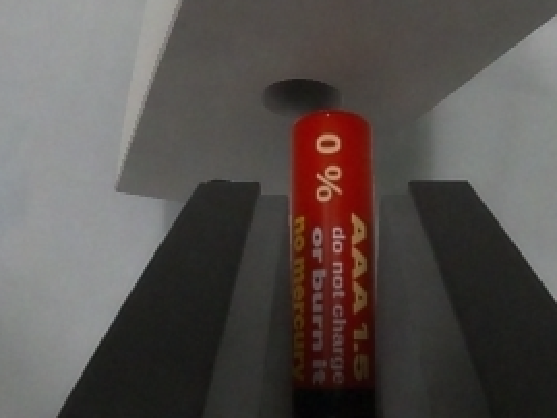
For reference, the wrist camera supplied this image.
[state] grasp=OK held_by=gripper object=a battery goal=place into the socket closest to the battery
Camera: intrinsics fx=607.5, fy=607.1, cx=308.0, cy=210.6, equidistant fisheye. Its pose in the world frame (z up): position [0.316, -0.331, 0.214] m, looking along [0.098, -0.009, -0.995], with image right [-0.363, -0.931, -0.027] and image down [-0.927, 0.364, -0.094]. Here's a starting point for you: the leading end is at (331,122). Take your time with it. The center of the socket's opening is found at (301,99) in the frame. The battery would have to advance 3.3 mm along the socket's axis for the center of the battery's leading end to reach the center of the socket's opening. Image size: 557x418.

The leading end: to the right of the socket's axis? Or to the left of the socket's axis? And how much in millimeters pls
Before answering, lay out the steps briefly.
Leading end at (331,122), socket at (301,99)
Gap along the axis ≈ 3.3 mm
Pushed straight in, it lands at (331,100)
Its miss has a component of 30.1 px to the right
Scale that way ≈ 7.6 px/mm
Offset = 30.1 / 7.6 = 4.0 mm
=> 4.0 mm right
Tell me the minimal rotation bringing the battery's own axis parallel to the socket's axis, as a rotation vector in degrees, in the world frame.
[1, 2, -1]
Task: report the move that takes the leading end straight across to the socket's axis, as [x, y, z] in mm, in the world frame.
[1.5, 3.7, 0.0]
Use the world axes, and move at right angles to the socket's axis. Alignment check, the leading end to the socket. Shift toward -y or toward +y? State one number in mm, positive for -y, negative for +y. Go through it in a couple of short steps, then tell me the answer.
Move to the right ≈ -4.0 mm, along [-0.39, -0.92, -0.02]
Move away from the viewer ≈ 0.1 mm, along [-0.20, 0.11, -0.97]
y: -4.0 × -0.92 + 0.1 × 0.11 = 3.7 mm
=> -3.7
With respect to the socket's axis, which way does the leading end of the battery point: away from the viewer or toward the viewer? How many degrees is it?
2 deg toward
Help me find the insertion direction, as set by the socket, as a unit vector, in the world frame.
[0.90, -0.37, -0.23]
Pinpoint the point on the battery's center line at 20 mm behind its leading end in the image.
(333,276)
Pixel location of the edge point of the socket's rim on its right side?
(343,100)
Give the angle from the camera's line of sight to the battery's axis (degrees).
65
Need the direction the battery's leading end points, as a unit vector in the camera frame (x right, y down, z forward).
[0.00, -0.96, 0.28]
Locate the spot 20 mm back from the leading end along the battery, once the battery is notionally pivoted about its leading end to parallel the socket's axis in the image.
(329,274)
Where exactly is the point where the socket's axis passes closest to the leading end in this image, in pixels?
(300,122)
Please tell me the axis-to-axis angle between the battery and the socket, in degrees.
3
